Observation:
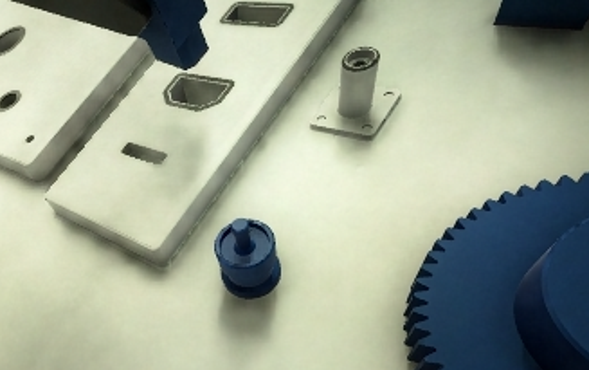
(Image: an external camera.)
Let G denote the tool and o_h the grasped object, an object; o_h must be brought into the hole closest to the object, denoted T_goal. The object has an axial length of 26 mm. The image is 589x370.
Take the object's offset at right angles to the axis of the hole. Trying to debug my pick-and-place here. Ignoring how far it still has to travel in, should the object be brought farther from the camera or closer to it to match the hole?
Farther
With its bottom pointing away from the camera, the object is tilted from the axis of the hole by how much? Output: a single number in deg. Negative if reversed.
6
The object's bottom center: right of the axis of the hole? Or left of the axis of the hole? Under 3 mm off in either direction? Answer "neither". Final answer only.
neither
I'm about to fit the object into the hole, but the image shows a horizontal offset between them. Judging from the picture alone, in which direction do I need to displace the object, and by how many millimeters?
Right, 1.3 mm.
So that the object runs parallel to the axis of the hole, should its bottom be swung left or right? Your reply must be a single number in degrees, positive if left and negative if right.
8
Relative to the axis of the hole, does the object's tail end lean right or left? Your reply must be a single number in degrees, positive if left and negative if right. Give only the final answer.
8
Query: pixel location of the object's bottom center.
[179, 53]
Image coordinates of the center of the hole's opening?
[194, 91]
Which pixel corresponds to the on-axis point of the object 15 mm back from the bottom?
[157, 7]
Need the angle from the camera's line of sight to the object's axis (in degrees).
53 degrees
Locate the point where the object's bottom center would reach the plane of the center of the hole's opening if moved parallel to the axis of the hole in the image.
[191, 98]
